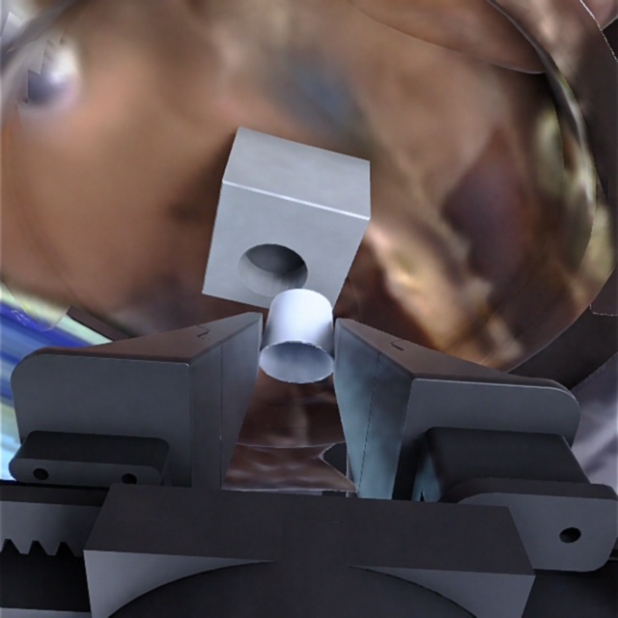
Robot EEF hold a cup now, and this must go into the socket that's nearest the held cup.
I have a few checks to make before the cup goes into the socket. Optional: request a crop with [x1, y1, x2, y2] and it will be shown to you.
[180, 160, 420, 400]
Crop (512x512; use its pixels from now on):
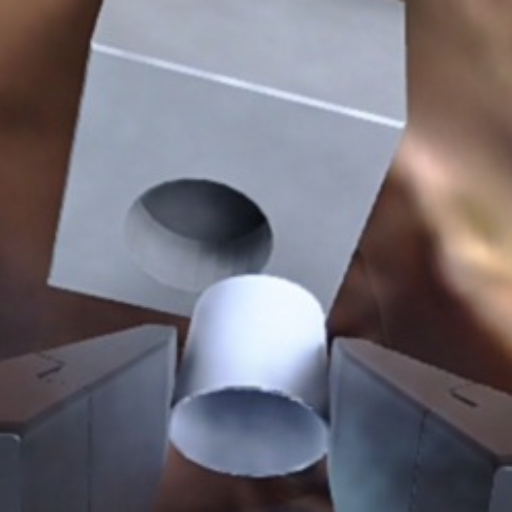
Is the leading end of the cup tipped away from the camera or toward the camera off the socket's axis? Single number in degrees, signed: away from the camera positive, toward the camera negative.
-8
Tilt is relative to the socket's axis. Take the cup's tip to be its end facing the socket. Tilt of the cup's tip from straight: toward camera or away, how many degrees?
Toward, 8°
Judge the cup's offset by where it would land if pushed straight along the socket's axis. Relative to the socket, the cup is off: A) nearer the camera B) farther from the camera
B
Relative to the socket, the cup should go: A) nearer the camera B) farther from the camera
A
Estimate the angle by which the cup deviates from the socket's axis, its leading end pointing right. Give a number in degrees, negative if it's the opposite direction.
-1
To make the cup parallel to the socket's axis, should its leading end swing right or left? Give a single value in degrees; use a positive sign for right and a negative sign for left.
1
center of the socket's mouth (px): [198, 237]
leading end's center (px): [259, 314]
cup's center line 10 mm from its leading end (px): [254, 373]
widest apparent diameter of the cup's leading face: 131 px
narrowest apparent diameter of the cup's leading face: 80 px
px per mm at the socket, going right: 6.9
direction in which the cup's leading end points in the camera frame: [0.06, -0.79, 0.61]
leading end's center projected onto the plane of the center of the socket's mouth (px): [266, 250]
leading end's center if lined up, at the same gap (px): [187, 301]
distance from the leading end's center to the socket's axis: 10.1 mm
